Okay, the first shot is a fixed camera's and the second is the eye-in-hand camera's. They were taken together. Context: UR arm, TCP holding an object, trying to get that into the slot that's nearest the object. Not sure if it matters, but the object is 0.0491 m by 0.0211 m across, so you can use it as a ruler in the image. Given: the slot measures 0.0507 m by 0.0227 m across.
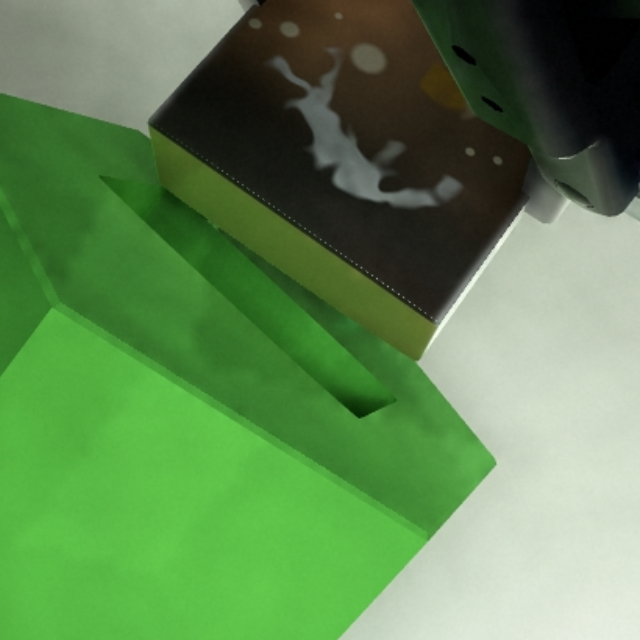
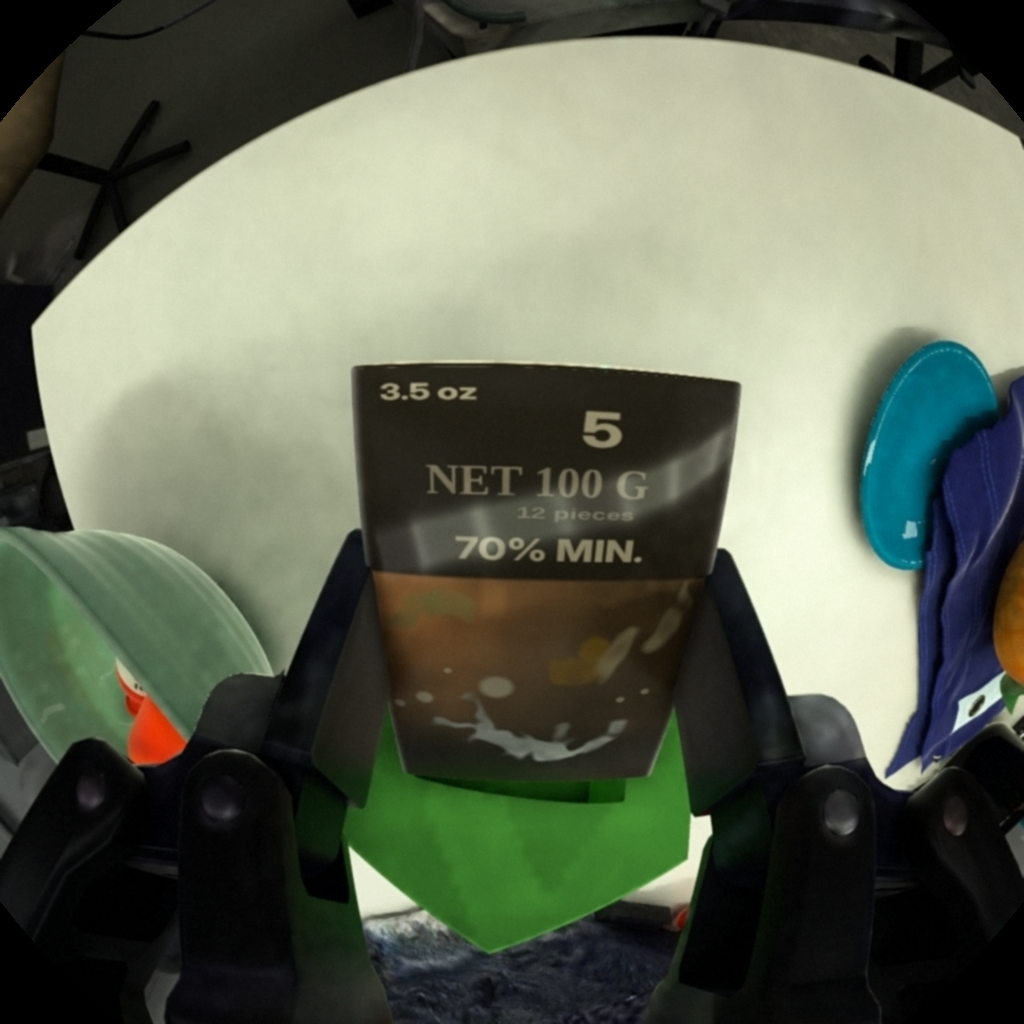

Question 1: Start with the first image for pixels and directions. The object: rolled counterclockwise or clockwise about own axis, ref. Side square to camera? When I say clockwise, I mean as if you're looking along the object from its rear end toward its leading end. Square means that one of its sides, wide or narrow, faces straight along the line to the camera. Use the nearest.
clockwise
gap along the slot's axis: 8 mm
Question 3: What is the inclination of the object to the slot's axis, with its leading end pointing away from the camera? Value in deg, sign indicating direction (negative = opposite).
-32
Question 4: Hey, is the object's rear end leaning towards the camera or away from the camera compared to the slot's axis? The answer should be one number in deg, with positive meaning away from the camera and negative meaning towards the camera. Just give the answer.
32
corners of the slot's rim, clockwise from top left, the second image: [422, 683], [629, 716], [624, 806], [401, 775]
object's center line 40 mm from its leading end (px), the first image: [438, 65]
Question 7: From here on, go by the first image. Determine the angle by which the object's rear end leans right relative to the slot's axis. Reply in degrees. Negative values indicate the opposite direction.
0
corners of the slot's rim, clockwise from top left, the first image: [93, 174], [171, 187], [400, 399], [356, 420]
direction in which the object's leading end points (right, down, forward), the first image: [-0.55, 0.78, -0.32]
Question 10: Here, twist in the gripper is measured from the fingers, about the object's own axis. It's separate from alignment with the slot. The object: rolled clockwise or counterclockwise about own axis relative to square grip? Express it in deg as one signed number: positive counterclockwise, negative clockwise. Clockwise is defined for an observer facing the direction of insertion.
1
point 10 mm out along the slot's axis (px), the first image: [296, 241]
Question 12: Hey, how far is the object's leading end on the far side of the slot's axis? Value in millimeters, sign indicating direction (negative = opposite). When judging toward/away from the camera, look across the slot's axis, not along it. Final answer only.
0
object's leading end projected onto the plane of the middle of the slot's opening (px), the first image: [255, 293]
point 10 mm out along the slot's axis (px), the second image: [529, 743]
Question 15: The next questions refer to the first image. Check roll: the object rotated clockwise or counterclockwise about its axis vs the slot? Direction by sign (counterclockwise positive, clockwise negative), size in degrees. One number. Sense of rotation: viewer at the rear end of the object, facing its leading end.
5
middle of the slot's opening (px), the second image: [522, 749]
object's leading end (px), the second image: [527, 745]
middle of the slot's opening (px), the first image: [255, 293]
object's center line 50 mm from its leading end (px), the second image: [541, 525]
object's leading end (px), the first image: [288, 251]
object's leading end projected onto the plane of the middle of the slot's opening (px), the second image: [521, 750]
